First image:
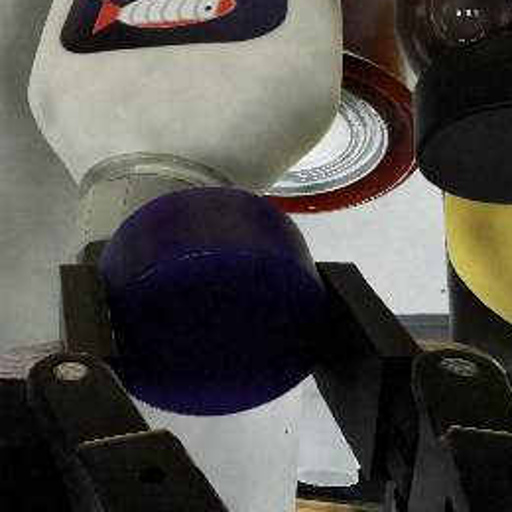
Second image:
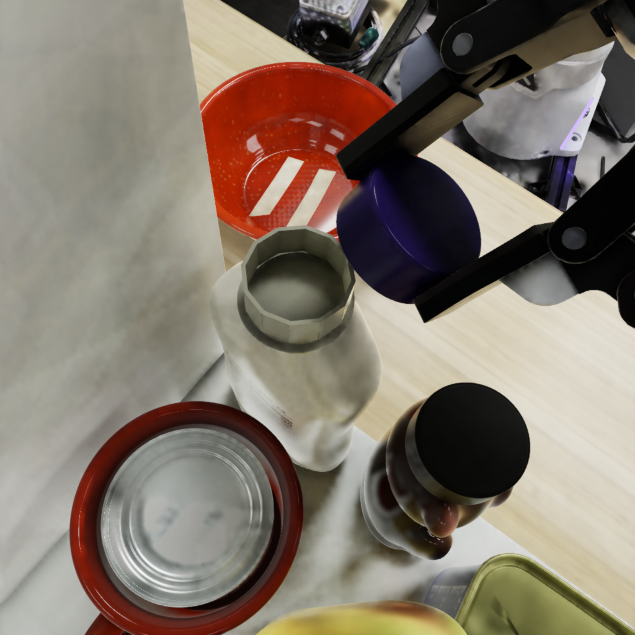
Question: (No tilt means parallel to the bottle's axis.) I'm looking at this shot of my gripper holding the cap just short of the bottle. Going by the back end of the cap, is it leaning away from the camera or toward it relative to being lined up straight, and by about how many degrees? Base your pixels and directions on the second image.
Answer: Away from the camera, 7°
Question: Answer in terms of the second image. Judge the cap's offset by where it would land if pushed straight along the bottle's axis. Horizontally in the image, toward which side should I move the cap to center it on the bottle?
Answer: The left.
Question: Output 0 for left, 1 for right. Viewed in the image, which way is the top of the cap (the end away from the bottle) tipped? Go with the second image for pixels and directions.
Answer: 1
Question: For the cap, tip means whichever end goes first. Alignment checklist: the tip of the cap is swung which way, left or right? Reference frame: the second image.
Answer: left
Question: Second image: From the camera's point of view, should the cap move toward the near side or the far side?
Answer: Toward the near side.
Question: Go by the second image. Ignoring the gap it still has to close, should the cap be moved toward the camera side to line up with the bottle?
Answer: Yes
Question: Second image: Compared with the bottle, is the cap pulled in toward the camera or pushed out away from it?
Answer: Pushed out
